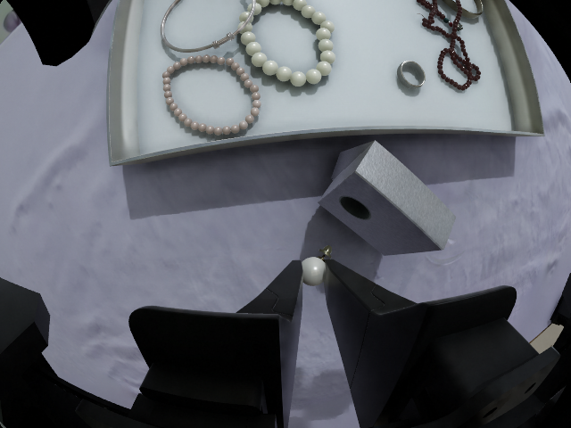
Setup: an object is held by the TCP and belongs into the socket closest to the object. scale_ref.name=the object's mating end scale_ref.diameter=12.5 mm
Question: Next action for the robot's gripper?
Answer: Move the object 2.7 mm further from the camera. Then guide it straight in.
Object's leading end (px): (330, 246)
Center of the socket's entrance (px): (354, 208)
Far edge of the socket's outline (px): (351, 214)
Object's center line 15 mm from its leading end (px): (311, 273)
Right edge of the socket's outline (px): (369, 217)
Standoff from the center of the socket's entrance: 23.8 mm
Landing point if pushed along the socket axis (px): (356, 206)
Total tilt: 0°
